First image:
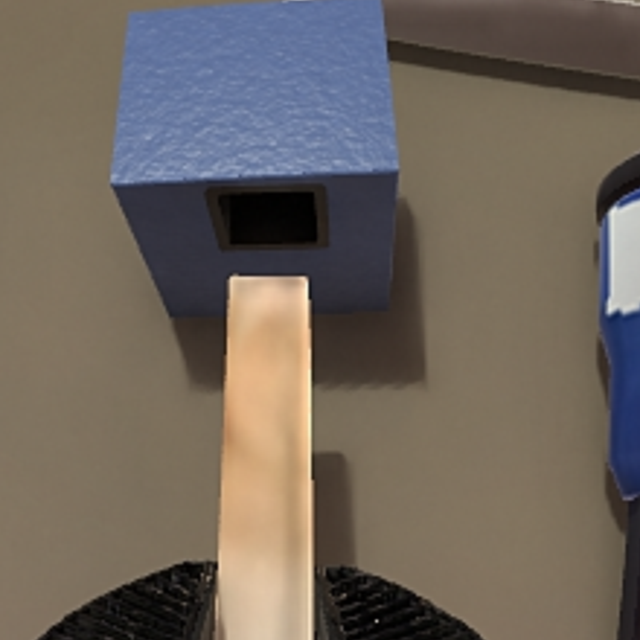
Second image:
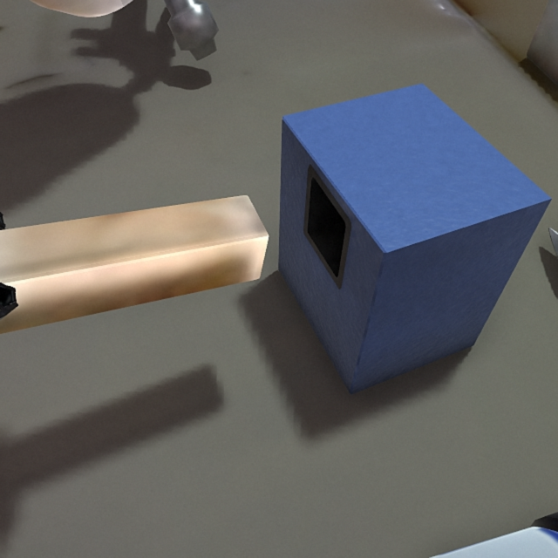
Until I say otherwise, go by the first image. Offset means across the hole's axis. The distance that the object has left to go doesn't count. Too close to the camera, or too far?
Too close.
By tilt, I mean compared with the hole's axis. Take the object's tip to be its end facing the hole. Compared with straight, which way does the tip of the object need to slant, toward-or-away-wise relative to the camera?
Toward the camera
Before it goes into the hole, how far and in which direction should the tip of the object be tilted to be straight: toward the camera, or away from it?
8° toward the camera
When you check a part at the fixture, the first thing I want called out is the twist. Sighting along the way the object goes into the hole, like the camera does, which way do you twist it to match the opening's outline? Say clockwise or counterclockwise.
counterclockwise
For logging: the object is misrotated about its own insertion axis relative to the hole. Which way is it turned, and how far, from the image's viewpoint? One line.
clockwise 3 degrees
